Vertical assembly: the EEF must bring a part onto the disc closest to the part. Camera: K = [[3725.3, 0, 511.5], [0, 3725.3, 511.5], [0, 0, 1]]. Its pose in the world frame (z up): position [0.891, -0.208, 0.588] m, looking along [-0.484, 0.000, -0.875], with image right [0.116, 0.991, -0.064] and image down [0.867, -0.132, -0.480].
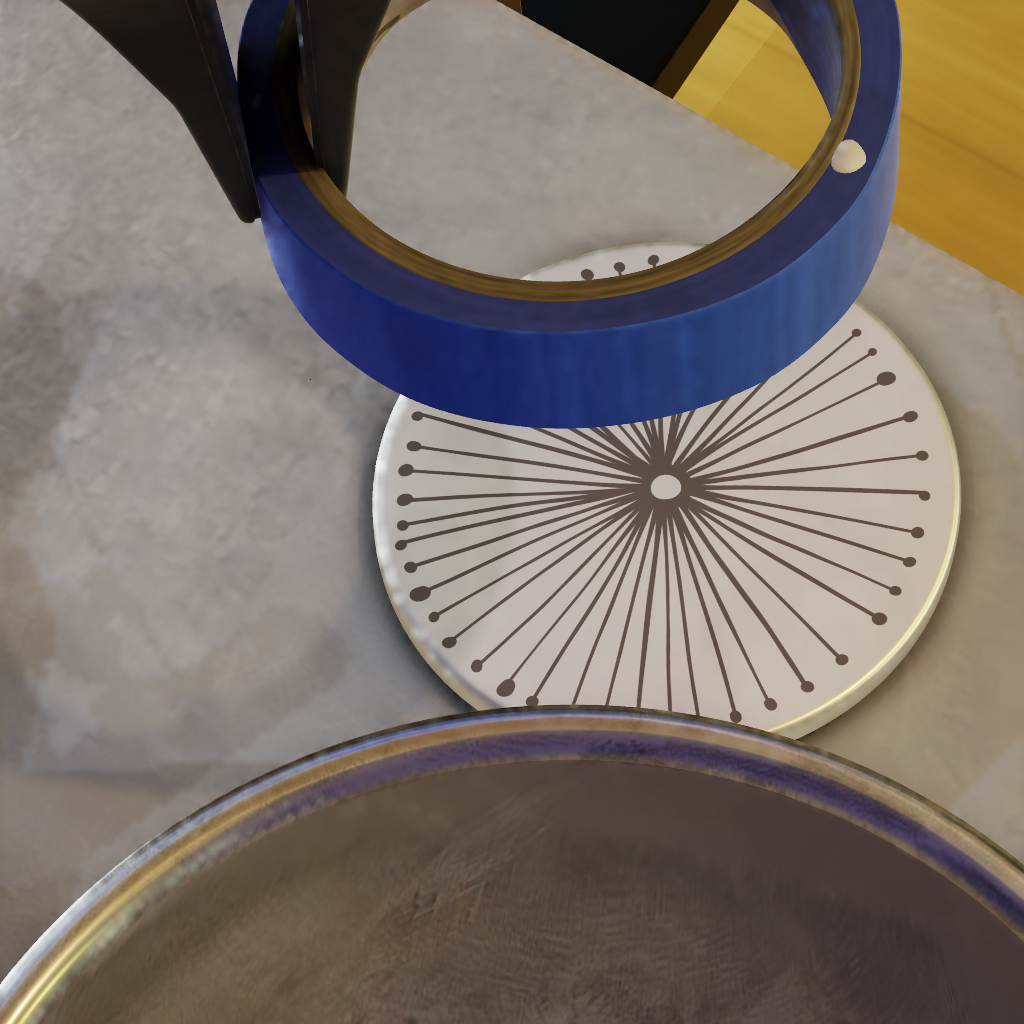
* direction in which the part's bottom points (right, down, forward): [0.07, 0.51, 0.86]
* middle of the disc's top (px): [665, 486]
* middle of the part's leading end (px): [579, 155]
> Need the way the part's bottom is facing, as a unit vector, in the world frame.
[0.04, 0.00, -1.00]
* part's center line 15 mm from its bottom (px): [573, 93]
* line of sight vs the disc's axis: 29 degrees
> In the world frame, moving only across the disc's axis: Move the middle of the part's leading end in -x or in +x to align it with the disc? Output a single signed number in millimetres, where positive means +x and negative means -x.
-12.3
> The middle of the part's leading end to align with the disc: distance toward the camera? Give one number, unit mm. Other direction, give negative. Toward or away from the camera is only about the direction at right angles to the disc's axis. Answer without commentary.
-13.1
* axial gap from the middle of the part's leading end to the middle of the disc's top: 124.4 mm
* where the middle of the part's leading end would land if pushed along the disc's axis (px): [613, 555]
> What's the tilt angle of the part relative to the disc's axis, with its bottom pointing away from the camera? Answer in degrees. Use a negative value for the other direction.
-2
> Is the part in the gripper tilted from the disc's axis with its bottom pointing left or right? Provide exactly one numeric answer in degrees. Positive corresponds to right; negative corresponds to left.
0
